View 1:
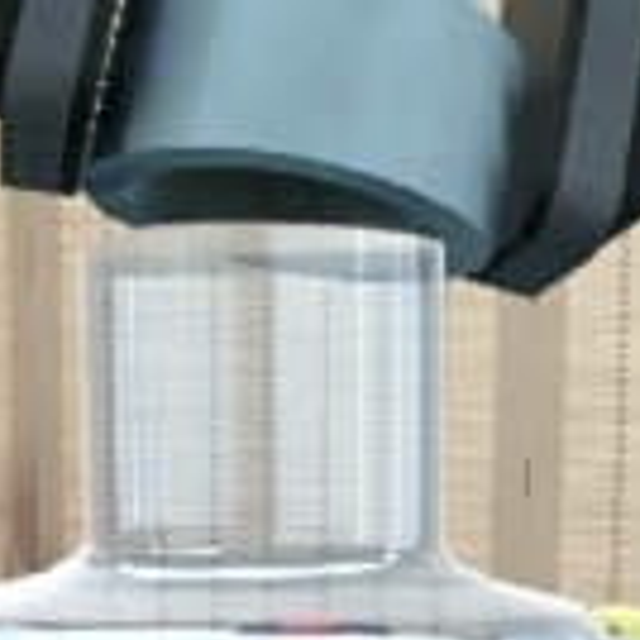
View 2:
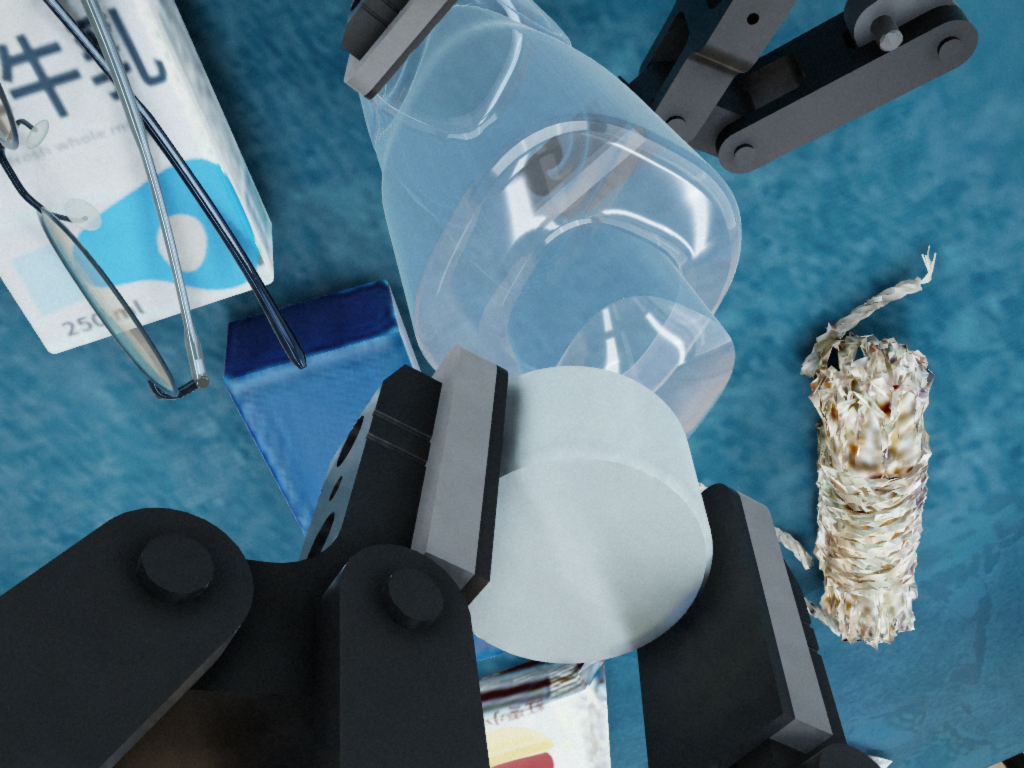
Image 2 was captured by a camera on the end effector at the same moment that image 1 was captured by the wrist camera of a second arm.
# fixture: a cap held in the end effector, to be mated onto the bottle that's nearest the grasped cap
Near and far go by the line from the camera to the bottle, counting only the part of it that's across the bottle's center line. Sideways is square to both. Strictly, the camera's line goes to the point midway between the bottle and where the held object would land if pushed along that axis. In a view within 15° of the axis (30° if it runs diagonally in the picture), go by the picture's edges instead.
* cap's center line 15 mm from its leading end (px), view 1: [318, 64]
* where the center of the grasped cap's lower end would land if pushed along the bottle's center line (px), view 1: [285, 276]
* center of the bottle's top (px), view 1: [255, 251]
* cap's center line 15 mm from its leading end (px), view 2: [571, 549]
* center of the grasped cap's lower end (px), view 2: [566, 475]
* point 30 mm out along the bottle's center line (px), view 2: [727, 535]
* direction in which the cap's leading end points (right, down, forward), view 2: [0.01, -0.53, 0.85]

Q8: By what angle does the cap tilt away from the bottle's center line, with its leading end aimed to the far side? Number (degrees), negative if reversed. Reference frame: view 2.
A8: +7.4

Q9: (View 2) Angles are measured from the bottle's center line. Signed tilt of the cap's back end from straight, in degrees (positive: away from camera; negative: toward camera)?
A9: -7.4°
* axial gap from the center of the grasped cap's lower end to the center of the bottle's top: 5 mm
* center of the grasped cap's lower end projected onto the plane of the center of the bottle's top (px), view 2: [557, 453]

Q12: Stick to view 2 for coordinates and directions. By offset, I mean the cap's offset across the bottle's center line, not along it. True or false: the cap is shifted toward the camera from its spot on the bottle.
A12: False

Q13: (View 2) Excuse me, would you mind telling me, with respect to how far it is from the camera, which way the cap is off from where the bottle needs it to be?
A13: Too far from the camera

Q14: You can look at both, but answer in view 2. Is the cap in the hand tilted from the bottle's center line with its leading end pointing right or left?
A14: right

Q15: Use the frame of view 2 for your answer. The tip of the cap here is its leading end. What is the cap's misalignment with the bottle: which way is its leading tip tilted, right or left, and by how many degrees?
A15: Right, 11.1 degrees
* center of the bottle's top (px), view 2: [638, 387]
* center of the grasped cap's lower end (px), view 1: [284, 221]

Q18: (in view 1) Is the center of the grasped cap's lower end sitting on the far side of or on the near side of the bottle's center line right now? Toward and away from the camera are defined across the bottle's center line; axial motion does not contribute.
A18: far side

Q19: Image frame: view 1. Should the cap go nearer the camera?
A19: Yes
